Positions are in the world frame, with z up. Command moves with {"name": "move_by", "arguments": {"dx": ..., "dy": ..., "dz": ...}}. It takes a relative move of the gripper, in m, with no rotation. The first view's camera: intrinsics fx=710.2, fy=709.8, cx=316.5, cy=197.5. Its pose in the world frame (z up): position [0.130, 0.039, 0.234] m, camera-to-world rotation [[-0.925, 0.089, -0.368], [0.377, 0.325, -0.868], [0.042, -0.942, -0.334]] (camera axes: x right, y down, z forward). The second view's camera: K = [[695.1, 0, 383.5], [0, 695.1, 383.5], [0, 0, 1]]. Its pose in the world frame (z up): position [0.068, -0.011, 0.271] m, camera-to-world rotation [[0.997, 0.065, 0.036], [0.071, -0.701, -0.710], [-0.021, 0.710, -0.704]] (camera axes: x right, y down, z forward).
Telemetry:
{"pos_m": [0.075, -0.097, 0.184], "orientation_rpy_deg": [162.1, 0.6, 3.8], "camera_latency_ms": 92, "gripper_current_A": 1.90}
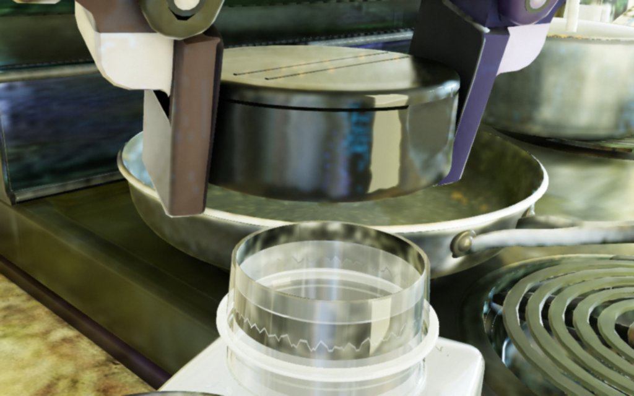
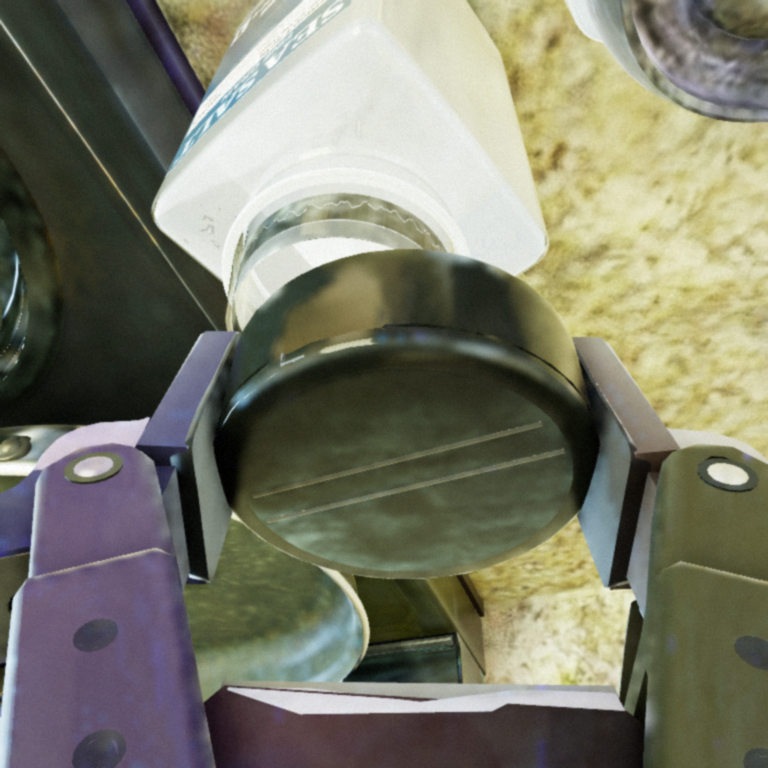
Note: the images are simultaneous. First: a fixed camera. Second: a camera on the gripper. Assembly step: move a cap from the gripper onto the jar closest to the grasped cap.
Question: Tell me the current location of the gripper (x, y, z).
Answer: [0.075, -0.097, 0.184]
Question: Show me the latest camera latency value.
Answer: 92 ms
